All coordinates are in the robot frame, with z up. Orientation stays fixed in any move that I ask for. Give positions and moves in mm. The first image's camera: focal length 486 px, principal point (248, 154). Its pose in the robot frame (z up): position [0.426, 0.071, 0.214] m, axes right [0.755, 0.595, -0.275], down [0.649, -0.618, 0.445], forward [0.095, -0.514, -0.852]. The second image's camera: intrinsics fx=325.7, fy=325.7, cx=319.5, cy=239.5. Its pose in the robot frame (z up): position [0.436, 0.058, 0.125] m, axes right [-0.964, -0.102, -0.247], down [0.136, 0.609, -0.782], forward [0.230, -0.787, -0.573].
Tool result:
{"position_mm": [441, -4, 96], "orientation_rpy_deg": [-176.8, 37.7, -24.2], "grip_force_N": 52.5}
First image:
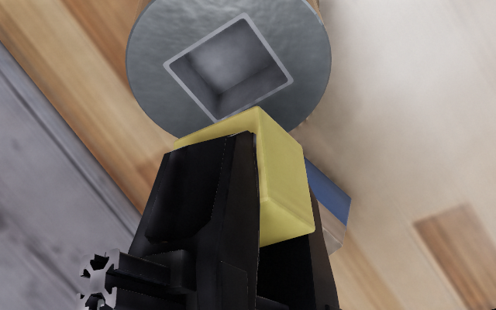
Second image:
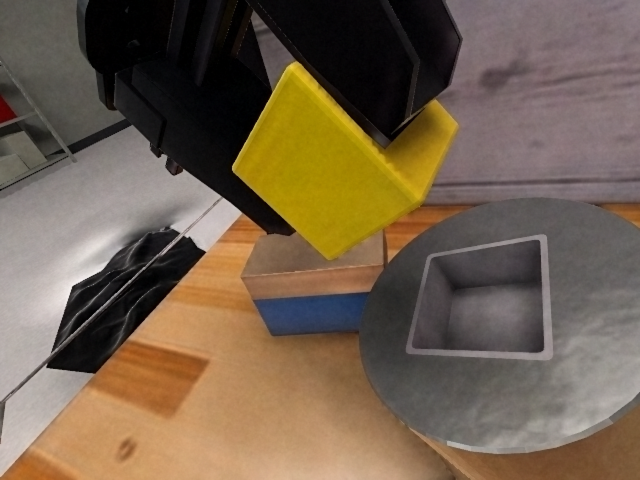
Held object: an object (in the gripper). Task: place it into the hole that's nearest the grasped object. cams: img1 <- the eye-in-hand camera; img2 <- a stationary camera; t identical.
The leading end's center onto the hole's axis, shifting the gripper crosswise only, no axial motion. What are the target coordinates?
[439, -5, 97]

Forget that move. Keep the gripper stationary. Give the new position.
[441, -4, 96]
